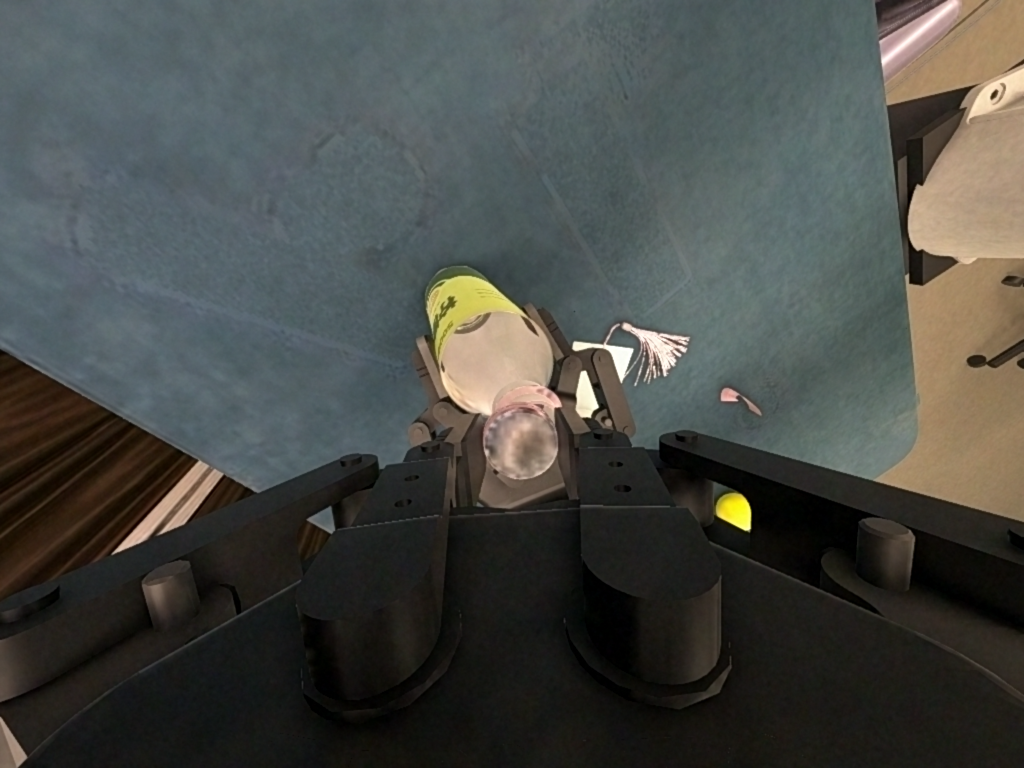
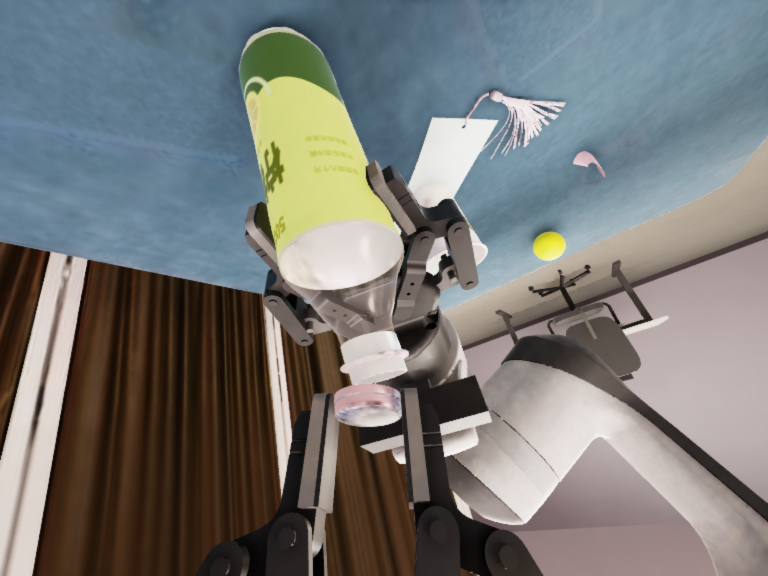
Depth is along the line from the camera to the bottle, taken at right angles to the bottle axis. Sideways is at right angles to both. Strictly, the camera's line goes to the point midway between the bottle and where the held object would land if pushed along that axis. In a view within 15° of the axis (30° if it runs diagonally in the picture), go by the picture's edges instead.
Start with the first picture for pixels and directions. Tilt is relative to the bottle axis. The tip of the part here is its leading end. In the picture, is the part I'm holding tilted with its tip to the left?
No
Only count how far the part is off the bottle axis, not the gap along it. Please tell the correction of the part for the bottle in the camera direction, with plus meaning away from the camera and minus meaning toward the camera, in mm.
+3.0 mm
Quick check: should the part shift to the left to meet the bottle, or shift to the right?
It should shift to the right.
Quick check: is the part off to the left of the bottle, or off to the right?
It's off to the left.
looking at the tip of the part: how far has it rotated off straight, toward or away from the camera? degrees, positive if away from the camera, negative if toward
+20°
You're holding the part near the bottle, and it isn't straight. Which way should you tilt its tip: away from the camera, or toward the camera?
toward
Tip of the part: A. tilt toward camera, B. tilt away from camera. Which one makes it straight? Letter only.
A
